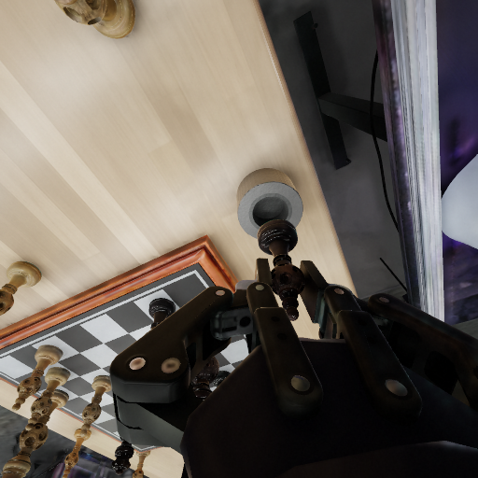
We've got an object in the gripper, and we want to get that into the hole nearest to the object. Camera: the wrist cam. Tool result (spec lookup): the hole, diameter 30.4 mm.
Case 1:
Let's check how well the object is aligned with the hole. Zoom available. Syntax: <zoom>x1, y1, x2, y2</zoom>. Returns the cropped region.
<zoom>160, 160, 380, 380</zoom>
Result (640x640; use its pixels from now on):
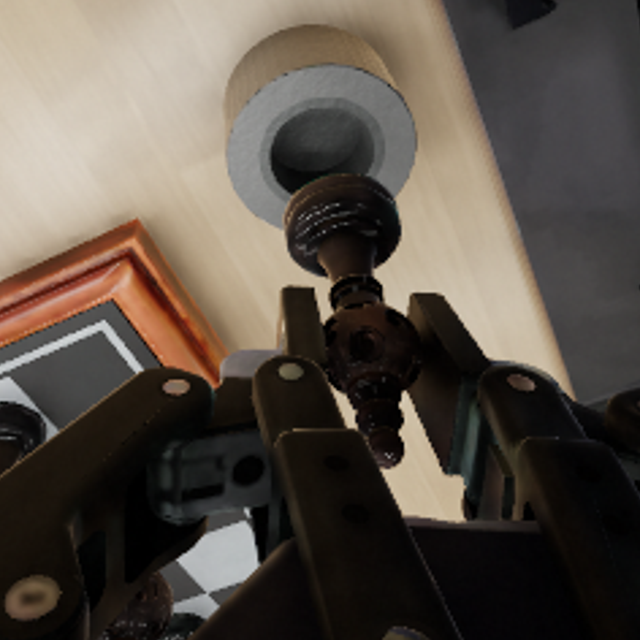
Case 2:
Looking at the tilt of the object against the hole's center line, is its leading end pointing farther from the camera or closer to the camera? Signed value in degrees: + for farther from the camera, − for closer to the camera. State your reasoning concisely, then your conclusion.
If it were straight, the object would be seen about 33° from end-on
It's seen about 42° from end-on
Its back end leans 42 - 33 = 9° farther from the camera, so its leading end points closer to the camera
So: -9
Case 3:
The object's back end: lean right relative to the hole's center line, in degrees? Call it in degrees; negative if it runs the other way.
-3
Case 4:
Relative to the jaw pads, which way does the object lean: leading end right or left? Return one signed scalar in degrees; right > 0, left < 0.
-3
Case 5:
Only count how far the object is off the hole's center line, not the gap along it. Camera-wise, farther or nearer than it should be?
Nearer
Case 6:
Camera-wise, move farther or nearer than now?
Farther
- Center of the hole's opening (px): x=321, y=155
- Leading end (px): x=339, y=215
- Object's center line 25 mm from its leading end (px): x=353, y=288
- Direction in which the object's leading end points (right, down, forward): [-0.03, -0.67, 0.74]
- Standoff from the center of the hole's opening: 36.2 mm
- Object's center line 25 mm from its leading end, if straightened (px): x=356, y=274
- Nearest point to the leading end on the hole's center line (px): x=341, y=222
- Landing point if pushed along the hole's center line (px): x=319, y=149
